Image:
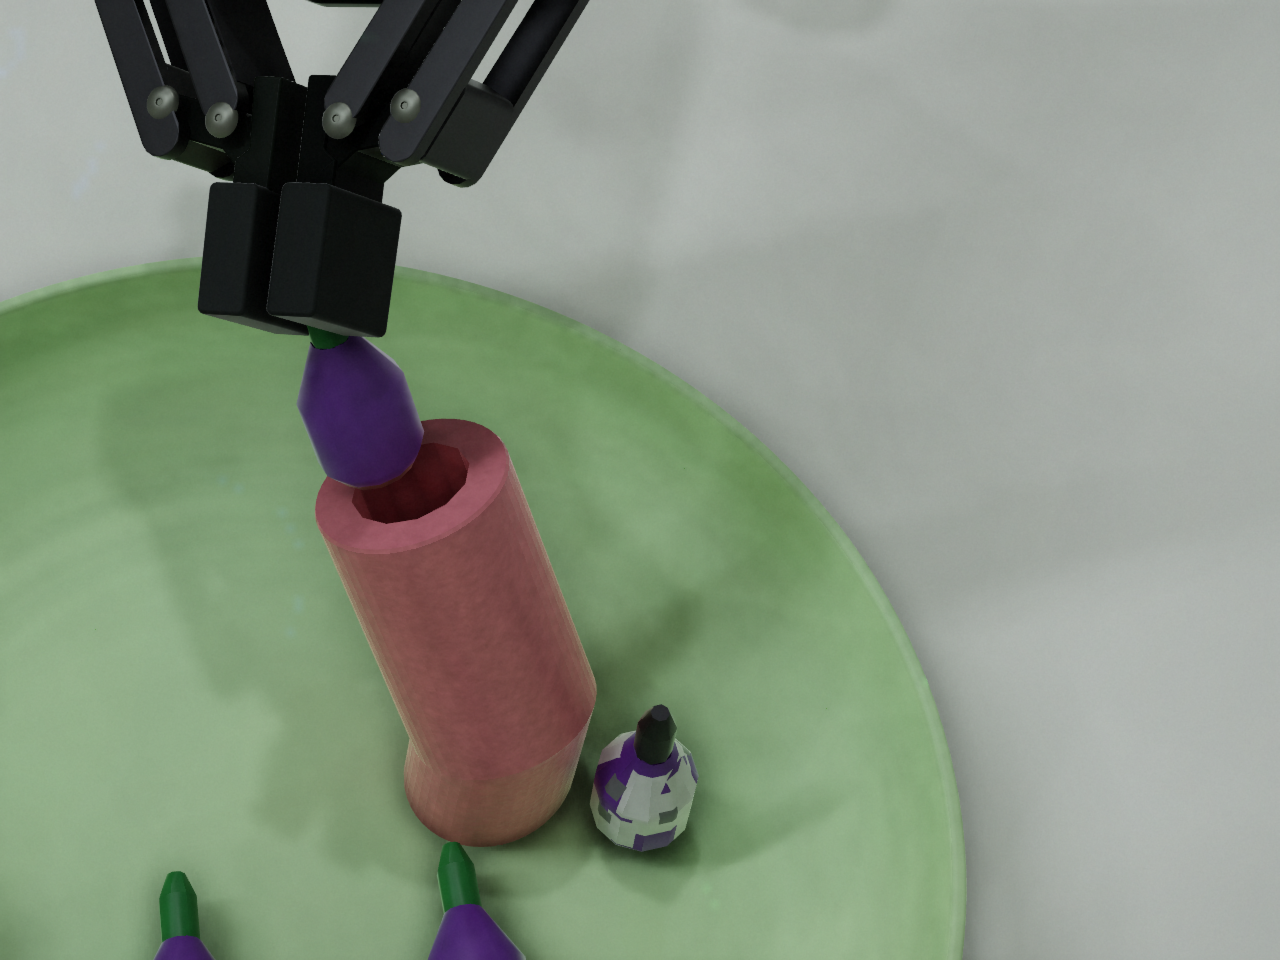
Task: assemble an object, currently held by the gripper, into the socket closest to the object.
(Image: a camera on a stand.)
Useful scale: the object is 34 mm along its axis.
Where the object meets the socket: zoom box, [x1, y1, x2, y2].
[240, 280, 530, 570]
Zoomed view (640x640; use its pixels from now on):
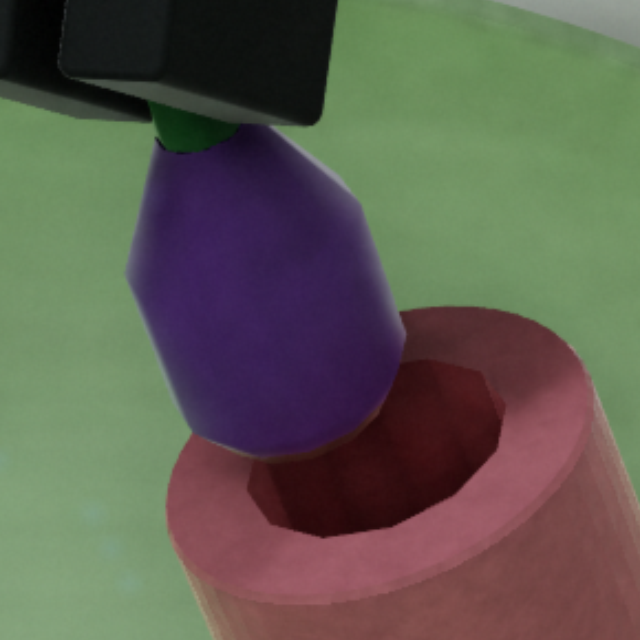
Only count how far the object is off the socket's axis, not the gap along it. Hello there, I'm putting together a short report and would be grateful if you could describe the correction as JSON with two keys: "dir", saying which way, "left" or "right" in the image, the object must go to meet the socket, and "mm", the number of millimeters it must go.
{"dir": "right", "mm": 3.3}
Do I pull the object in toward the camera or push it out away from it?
Pull it in toward the camera, 2.2 mm.
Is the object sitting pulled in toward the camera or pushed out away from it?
Pushed out away from the camera, 2.2 mm.
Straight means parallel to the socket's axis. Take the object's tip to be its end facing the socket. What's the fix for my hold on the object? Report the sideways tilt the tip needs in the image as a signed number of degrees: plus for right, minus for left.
2°
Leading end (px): [305, 411]
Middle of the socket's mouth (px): [376, 447]
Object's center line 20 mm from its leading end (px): [214, 163]
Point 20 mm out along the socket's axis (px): [277, 204]
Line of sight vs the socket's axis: 55°
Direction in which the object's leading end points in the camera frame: [0.24, 0.77, 0.59]
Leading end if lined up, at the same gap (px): [361, 410]
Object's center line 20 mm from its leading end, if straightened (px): [204, 167]
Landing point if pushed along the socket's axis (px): [320, 448]
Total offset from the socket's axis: 4.0 mm
